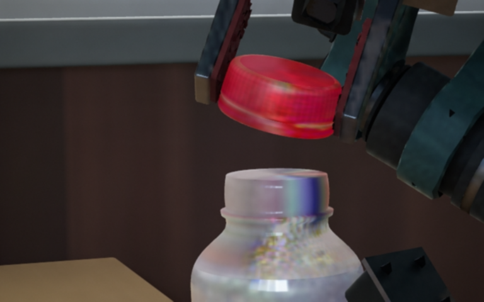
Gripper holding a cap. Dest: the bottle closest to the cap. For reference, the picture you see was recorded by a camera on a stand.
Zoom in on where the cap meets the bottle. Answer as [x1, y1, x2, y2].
[160, 10, 380, 230]
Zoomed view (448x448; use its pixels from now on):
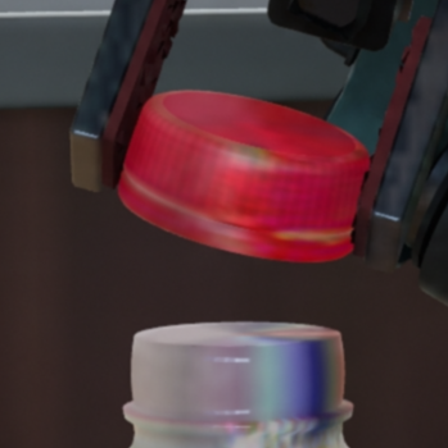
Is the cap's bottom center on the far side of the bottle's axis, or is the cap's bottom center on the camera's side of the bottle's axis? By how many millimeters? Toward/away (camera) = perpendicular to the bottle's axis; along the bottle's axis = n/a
5.0 mm to the camera's side
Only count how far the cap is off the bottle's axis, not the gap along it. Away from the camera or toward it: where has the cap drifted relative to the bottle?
Toward it
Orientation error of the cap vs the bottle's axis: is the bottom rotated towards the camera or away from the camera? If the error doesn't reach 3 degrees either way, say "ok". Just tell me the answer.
Away
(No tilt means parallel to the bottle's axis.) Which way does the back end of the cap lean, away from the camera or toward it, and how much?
Toward the camera, 11 degrees.
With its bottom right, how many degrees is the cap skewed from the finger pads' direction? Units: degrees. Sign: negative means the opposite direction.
0
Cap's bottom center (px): [235, 219]
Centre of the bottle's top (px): [237, 334]
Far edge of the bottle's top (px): [237, 321]
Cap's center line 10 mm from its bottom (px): [249, 164]
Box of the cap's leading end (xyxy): [117, 178, 353, 262]
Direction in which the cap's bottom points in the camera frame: [-0.22, 0.93, 0.29]
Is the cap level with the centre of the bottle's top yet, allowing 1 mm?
No
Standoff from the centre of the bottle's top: 20.3 mm
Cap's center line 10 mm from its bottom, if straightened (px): [234, 160]
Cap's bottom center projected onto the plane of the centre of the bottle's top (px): [236, 338]
